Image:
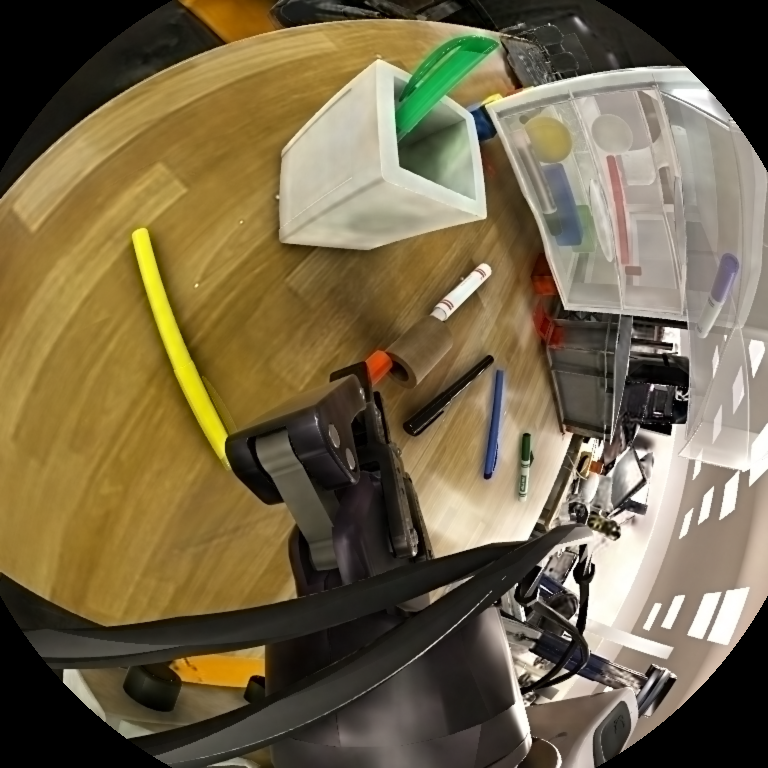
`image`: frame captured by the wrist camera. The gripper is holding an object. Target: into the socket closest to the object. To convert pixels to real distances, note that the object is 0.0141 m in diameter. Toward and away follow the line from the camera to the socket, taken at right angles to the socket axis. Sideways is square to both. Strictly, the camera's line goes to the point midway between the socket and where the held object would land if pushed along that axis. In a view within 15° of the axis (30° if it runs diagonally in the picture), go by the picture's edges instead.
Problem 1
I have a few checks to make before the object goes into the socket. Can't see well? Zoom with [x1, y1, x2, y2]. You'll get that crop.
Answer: [340, 320, 440, 420]
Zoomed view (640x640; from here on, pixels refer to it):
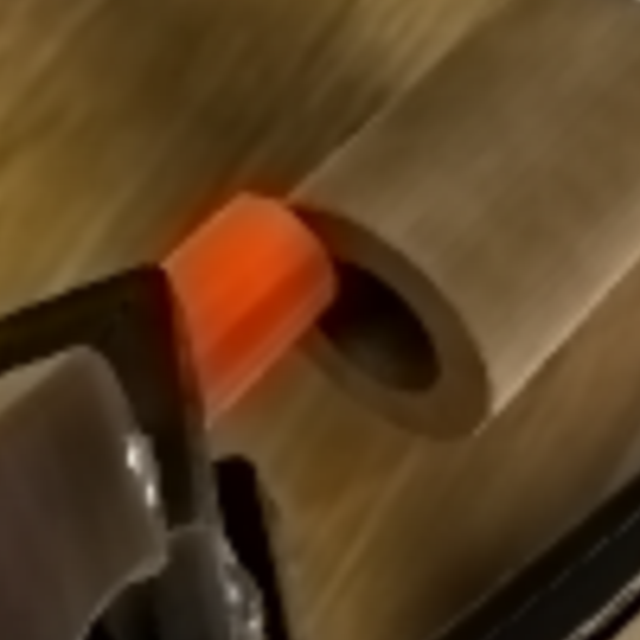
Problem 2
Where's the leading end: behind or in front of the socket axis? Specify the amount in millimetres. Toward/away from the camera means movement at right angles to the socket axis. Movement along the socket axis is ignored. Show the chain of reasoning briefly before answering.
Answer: Leading end at (283, 250), socket at (370, 326)
Gap along the axis ≈ 0.1 mm
Pushed straight in, it lands at (284, 249)
Its miss has a component of 7.6 px away from the viewer
Scale that way ≈ 4.85 px/mm
Offset = 7.6 / 4.85 = 1.6 mm
Answer: 1.6 mm behind
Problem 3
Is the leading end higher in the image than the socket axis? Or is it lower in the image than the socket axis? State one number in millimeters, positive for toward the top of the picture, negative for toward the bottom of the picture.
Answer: 11.4
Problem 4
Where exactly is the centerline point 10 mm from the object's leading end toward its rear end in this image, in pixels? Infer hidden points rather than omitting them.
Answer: (216, 312)
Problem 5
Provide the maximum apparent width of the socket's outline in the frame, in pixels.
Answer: 173
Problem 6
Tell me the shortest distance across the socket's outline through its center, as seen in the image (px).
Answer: 83
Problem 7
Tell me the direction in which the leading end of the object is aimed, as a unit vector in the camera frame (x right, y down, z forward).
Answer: [0.64, -0.64, 0.42]
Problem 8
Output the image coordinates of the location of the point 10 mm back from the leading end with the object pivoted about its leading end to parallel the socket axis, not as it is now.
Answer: (217, 313)
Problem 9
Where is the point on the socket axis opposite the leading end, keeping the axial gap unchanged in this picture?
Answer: (369, 327)
